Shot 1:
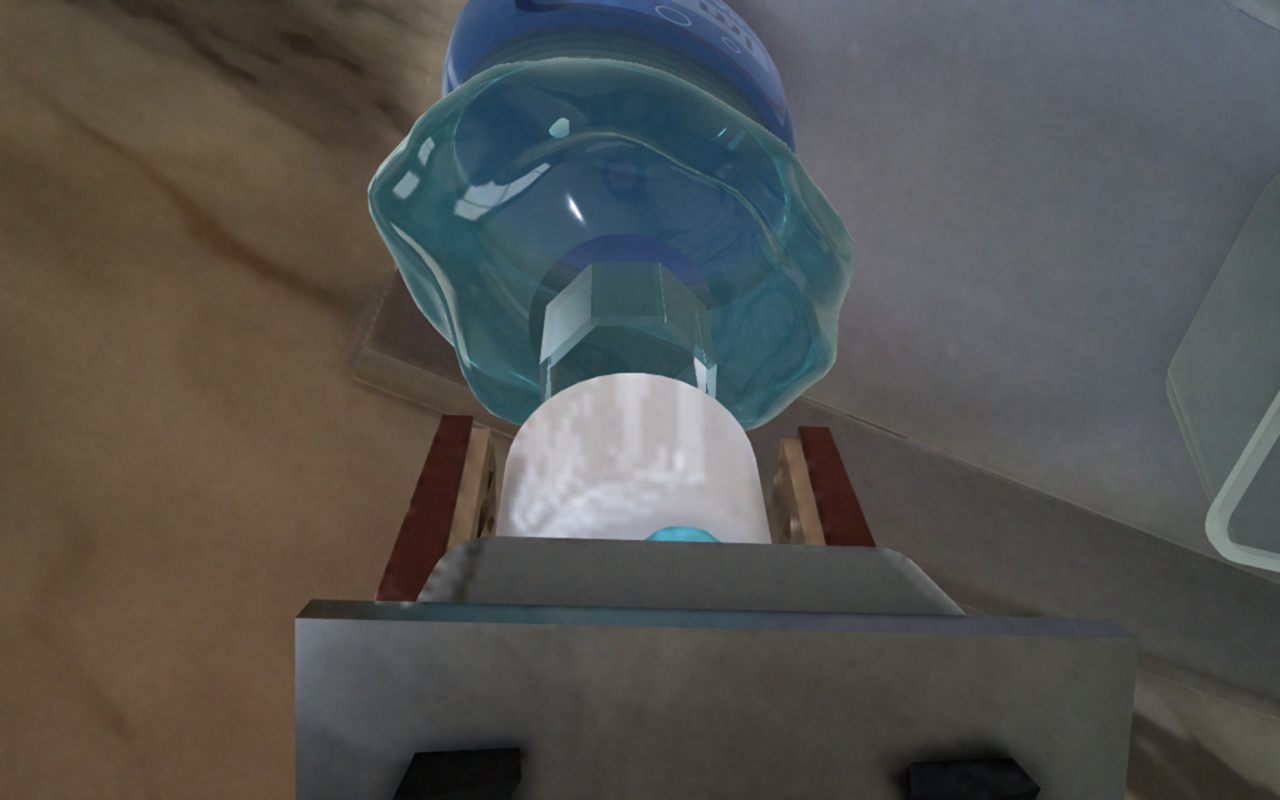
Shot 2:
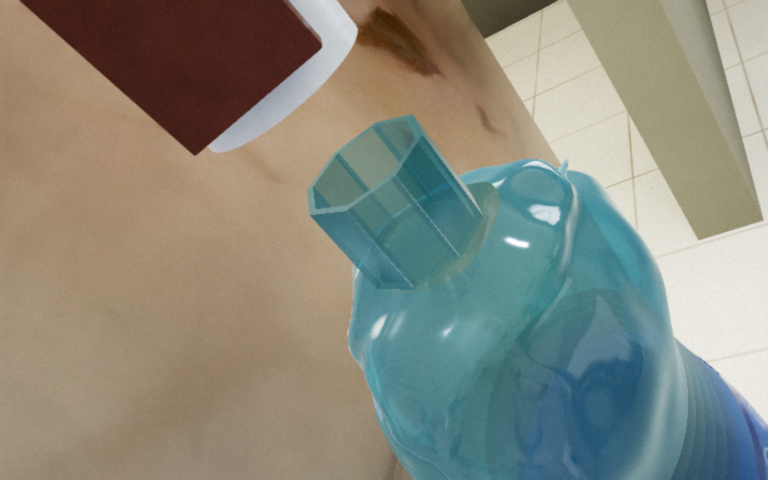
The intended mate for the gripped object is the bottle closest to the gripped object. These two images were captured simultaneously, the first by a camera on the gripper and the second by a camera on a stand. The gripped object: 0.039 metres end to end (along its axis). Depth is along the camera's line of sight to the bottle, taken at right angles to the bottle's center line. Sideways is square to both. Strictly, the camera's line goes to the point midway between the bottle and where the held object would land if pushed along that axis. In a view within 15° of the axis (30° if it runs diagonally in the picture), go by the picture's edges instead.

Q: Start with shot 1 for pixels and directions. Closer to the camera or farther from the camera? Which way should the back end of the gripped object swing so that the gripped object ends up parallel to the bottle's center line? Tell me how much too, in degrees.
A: 0°

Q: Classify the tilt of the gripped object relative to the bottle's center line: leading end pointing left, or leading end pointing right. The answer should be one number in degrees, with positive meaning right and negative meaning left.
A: 0

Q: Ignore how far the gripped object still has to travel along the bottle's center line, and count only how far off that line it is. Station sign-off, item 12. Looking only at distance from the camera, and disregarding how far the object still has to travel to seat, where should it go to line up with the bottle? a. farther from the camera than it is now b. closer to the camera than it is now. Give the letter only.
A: b

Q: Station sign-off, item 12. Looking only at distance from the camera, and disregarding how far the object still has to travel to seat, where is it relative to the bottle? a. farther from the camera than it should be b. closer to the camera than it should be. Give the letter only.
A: a

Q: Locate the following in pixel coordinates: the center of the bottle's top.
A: (628, 396)

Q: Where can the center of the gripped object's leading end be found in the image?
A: (631, 485)

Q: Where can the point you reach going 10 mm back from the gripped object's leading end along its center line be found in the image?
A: (632, 533)

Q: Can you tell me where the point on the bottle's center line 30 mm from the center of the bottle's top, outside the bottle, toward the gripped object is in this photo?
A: (633, 519)

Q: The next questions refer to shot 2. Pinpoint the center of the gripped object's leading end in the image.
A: (281, 86)

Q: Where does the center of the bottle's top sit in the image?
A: (361, 163)

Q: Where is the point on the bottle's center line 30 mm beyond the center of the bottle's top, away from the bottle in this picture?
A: (248, 25)

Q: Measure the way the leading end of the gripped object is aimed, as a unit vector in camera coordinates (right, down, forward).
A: [0.58, 0.66, 0.47]

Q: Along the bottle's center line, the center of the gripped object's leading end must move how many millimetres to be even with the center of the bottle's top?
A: 19.4 mm

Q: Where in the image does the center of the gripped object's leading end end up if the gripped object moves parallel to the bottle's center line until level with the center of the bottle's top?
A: (352, 170)

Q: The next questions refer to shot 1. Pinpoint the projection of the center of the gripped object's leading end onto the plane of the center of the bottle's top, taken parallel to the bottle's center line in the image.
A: (628, 410)
